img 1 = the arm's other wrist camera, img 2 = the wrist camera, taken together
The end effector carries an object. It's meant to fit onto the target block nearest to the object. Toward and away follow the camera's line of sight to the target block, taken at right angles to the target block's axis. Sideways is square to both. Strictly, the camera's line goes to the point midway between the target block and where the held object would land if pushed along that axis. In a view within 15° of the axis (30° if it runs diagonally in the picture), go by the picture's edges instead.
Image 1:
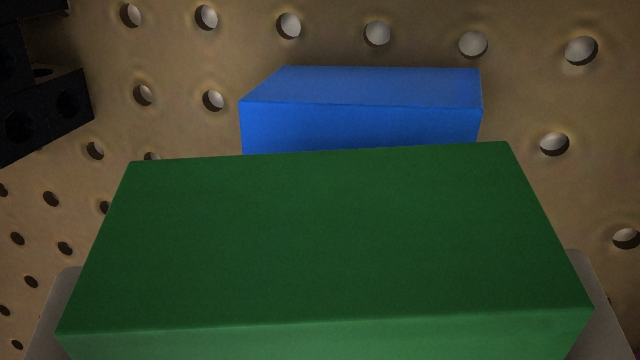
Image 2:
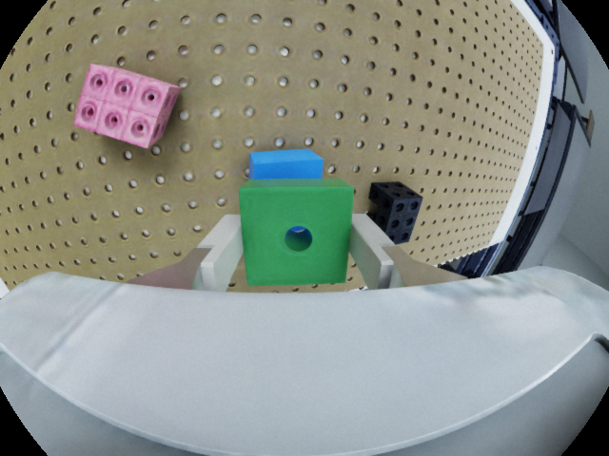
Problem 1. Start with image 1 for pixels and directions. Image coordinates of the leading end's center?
x=320, y=266

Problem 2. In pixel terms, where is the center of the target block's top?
x=347, y=218

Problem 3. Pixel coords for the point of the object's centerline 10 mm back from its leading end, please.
x=322, y=309

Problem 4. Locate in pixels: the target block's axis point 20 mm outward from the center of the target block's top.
x=327, y=267

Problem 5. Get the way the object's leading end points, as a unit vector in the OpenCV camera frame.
[-0.02, -0.66, 0.75]

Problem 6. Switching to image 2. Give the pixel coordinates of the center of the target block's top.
x=286, y=200

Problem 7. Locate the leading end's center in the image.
x=296, y=222

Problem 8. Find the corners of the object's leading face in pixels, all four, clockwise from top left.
x=248, y=179, x=342, y=178, x=338, y=261, x=254, y=262

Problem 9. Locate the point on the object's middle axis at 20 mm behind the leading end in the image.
x=296, y=233

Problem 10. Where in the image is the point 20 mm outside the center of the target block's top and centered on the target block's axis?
x=294, y=213

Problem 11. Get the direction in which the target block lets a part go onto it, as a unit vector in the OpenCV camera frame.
[-0.31, -0.53, 0.79]

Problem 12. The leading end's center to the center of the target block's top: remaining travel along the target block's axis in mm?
25.5 mm

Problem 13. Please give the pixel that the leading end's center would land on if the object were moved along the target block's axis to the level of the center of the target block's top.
x=286, y=206

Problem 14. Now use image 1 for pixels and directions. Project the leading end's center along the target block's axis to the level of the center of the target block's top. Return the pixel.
x=347, y=202

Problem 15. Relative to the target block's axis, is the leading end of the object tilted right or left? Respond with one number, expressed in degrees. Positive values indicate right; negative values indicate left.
-19

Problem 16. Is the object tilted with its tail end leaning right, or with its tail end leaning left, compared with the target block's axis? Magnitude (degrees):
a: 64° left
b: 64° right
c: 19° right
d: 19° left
c

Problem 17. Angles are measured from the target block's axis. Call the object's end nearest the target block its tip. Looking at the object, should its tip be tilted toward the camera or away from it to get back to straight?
away

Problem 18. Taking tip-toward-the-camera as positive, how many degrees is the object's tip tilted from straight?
8 degrees

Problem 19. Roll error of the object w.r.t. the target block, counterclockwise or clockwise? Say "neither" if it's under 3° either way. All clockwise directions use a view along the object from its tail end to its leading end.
neither

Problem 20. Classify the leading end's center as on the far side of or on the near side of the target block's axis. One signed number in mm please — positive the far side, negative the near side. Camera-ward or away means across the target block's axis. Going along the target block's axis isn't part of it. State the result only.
-4.5
